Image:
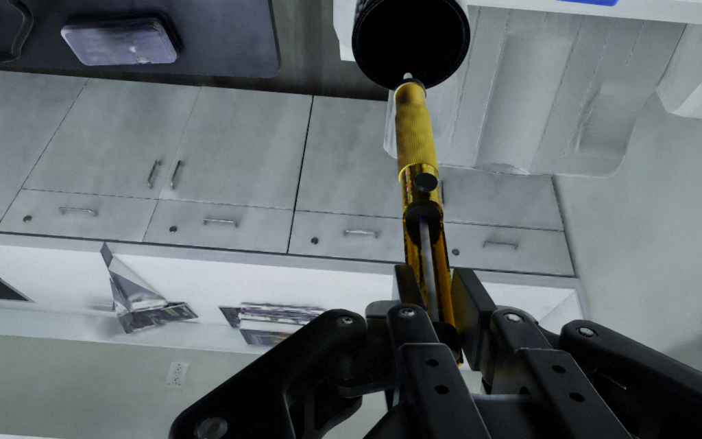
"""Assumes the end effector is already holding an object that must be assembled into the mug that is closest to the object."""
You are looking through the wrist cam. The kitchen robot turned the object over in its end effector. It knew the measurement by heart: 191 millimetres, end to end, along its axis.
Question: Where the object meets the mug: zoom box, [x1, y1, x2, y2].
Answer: [330, 0, 520, 190]
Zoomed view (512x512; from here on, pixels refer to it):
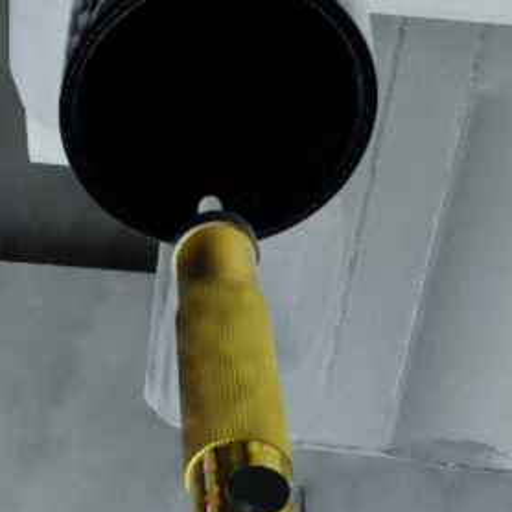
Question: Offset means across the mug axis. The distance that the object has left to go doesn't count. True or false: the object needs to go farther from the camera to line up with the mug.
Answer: True
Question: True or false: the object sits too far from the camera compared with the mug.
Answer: False
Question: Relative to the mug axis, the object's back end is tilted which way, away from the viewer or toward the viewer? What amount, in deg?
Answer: 8° toward
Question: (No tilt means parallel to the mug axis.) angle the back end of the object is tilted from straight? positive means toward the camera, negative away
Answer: +8°
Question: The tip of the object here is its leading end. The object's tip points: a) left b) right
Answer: a
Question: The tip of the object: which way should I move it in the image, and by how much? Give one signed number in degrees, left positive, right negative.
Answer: -3°
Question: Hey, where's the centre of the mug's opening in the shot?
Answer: (214, 124)
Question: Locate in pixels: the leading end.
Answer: (209, 205)
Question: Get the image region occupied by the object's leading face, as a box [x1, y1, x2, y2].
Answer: [198, 195, 221, 216]
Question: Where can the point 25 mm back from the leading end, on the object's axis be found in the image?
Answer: (215, 263)
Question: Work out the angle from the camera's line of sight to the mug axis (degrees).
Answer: 34
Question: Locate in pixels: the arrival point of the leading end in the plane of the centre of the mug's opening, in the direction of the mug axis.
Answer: (210, 76)
